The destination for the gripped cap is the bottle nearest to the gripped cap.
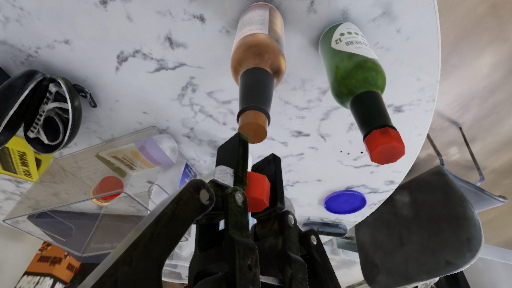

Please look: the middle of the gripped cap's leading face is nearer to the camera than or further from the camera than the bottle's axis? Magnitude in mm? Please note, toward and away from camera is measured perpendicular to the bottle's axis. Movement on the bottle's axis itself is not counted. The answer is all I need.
further, 4 mm
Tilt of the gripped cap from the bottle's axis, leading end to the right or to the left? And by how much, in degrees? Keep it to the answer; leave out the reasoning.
left, 1 degree
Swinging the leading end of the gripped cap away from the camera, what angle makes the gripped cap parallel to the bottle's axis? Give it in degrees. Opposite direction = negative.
8
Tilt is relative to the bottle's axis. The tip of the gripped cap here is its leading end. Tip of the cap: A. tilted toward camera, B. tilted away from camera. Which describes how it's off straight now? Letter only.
A
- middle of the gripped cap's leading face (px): (249, 181)
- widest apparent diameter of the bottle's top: 30 px
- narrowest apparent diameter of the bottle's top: 22 px
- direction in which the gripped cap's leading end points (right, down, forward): [0.04, -0.80, 0.60]
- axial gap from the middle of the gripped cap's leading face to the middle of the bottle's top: 37 mm
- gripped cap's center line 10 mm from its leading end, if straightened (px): (247, 196)
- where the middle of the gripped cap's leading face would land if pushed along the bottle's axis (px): (252, 138)
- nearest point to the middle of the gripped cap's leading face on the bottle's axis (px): (248, 177)
